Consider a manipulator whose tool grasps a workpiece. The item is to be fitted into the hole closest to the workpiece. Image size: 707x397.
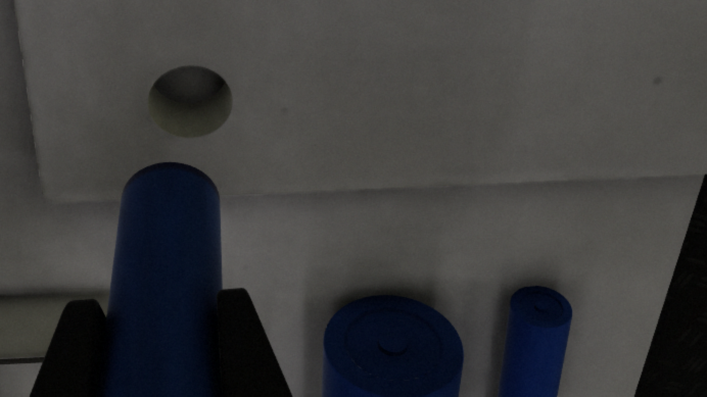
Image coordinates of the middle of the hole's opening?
(190, 103)

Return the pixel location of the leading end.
(170, 200)

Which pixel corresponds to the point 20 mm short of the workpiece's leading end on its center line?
(166, 285)

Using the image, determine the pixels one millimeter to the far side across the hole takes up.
4.2

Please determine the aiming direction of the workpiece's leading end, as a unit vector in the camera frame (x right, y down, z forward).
[-0.01, -0.52, 0.86]

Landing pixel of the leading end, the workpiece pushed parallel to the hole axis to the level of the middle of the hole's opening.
(169, 82)

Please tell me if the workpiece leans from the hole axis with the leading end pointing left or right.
right

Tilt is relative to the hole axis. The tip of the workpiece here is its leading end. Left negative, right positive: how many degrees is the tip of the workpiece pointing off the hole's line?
2°

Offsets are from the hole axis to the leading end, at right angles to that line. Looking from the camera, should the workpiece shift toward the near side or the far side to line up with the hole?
Far side

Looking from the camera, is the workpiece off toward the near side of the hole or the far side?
Near side

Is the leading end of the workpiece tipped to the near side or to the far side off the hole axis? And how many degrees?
0 deg

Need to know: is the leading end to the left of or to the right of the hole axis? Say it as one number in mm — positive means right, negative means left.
-4

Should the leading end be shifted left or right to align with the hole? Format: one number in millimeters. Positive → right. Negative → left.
4

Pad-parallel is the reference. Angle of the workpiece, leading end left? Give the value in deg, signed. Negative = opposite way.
-1
